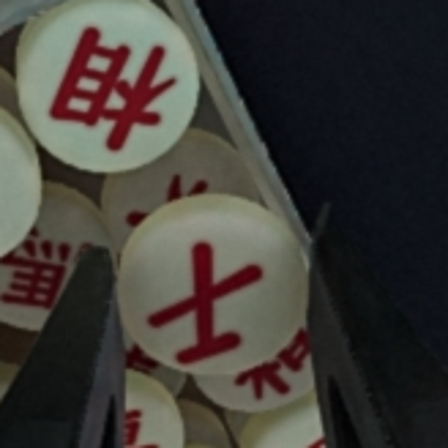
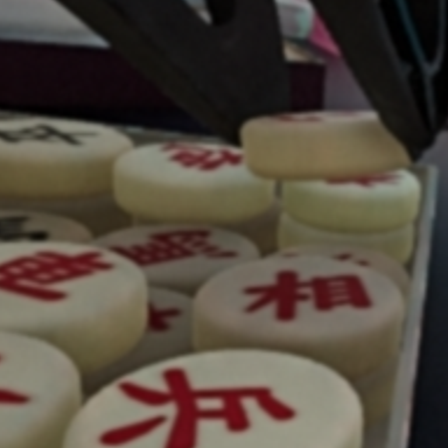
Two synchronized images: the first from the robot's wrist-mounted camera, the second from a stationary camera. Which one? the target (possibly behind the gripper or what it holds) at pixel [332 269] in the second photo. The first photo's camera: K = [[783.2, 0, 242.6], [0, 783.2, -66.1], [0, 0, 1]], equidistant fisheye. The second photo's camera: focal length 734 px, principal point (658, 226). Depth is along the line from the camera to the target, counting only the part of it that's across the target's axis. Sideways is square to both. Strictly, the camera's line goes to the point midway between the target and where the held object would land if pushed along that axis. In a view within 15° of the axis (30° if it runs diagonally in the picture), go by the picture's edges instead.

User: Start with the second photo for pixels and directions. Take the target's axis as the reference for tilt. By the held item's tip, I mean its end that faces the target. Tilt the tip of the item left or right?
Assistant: Left

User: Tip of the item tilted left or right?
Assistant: Right

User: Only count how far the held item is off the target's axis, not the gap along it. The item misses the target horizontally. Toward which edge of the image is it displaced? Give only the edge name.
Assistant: left

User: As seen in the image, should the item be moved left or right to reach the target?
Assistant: Right

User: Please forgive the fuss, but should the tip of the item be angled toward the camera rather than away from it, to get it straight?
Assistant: No
